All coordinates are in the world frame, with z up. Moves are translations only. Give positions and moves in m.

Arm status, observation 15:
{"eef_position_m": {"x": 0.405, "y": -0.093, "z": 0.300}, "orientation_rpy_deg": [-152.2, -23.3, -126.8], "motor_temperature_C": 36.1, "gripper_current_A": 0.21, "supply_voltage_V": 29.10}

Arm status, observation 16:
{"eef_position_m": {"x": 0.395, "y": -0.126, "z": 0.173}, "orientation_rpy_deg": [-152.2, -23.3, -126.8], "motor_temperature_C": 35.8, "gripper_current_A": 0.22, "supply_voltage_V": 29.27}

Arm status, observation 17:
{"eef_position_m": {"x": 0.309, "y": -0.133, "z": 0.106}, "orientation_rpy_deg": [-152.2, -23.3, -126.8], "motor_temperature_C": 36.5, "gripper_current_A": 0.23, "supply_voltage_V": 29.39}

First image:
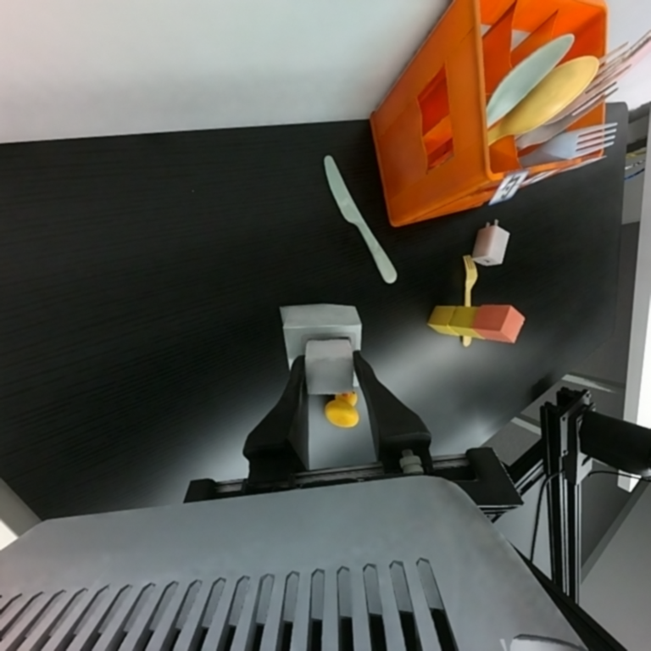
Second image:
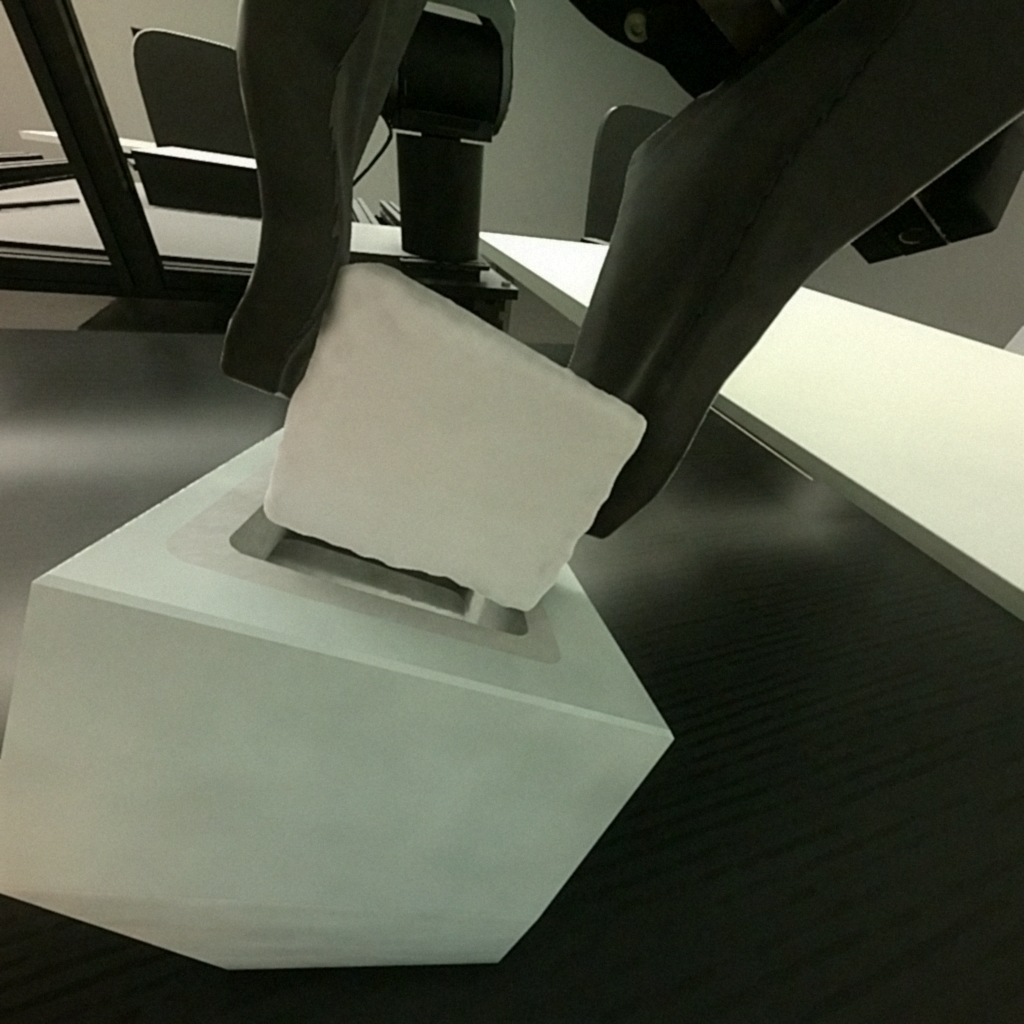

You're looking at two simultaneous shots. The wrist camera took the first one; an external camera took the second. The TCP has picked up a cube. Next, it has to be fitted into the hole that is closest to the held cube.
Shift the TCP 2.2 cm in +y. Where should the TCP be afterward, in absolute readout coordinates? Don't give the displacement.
{"x": 0.309, "y": -0.111, "z": 0.106}
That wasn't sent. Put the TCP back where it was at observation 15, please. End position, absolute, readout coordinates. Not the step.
{"x": 0.405, "y": -0.093, "z": 0.300}
